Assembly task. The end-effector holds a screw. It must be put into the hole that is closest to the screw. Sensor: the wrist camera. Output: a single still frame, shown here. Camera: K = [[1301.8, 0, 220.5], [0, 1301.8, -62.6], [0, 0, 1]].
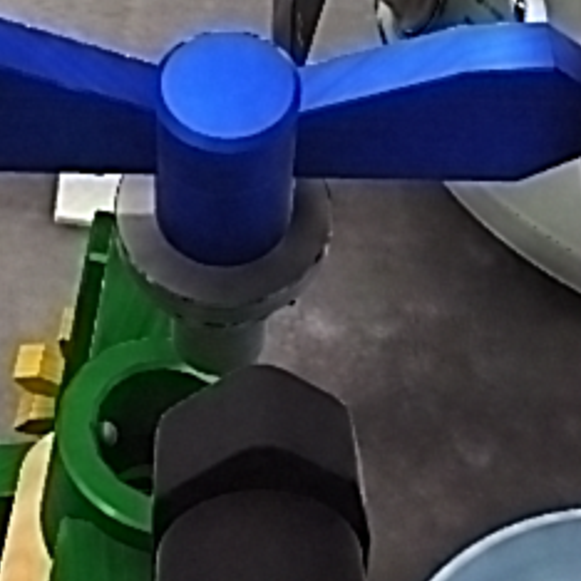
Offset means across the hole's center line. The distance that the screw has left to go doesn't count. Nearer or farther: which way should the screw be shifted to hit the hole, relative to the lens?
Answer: Nearer
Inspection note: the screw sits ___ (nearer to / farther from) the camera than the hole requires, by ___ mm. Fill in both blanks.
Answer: Farther from, 3.3 mm
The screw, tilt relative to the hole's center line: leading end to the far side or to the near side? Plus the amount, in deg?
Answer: Far side, 15.6°
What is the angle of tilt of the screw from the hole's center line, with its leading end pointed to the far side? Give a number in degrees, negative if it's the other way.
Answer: +15.6
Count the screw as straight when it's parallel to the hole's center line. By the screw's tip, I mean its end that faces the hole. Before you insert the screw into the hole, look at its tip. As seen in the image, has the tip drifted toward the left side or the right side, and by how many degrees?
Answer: The right side, 6.7 degrees
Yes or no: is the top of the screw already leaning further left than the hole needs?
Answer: yes
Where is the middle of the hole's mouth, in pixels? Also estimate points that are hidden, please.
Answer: (171, 427)
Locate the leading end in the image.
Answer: (218, 336)
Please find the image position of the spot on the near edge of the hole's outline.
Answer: (152, 493)
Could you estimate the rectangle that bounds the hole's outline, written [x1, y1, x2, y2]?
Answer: [94, 364, 246, 497]
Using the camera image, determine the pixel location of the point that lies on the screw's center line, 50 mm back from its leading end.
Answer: (227, 97)
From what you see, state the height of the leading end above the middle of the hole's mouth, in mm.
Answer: 15.2 mm
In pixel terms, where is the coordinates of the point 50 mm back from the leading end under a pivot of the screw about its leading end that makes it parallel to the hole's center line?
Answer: (308, 22)
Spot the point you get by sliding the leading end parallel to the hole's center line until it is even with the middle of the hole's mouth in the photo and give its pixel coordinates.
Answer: (196, 412)
